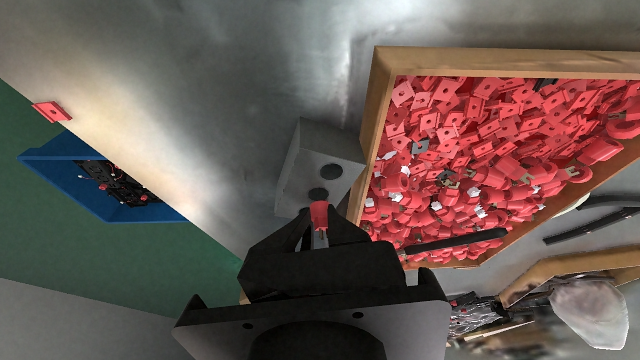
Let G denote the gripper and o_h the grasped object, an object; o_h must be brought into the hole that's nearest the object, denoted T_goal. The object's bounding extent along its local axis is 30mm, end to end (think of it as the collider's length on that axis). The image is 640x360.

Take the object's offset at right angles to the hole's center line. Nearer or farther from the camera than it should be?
farther
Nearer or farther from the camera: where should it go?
nearer
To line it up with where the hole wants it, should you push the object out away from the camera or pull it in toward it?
Pull in
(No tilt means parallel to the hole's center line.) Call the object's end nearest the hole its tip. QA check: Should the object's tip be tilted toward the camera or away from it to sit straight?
The tip should be tilted 15° away from the camera.
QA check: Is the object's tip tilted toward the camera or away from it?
The tip is tilted 15° toward the camera.
